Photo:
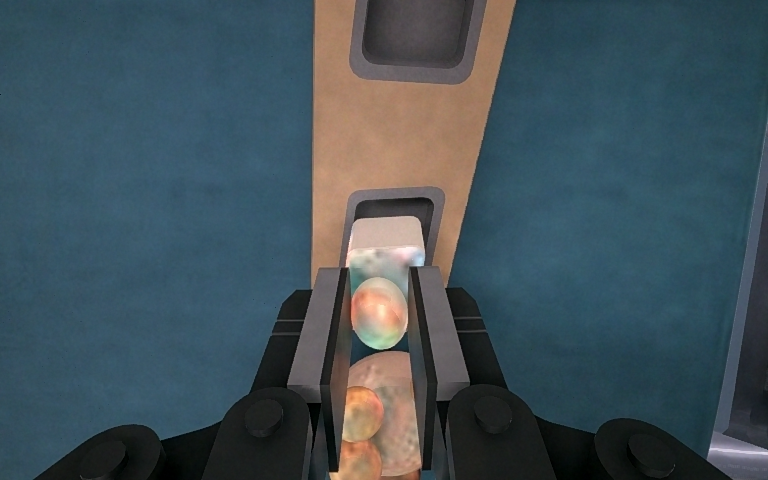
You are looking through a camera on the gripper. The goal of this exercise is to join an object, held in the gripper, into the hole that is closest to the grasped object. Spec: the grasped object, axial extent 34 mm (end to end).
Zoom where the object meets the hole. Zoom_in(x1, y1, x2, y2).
zoom_in(300, 110, 570, 380)
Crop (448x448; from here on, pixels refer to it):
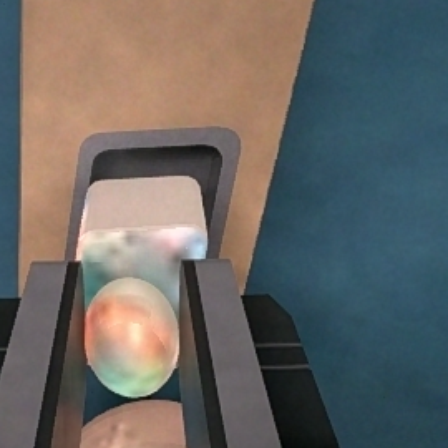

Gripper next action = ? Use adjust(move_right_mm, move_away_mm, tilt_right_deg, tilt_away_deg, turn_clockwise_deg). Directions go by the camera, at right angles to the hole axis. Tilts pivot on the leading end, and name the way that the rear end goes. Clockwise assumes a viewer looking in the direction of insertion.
adjust(2.2, -2.8, 0, 4, 0)

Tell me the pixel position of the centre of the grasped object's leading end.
(133, 239)

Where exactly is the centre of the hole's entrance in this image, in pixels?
(146, 216)

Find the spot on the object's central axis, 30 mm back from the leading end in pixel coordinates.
(130, 344)

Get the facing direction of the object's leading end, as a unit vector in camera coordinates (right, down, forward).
[0.01, -0.48, 0.88]

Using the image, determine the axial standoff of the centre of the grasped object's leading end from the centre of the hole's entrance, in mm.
3.5 mm

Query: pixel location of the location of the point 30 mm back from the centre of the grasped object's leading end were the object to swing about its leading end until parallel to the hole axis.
(131, 356)

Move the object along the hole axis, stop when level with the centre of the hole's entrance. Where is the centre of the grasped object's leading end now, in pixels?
(134, 228)
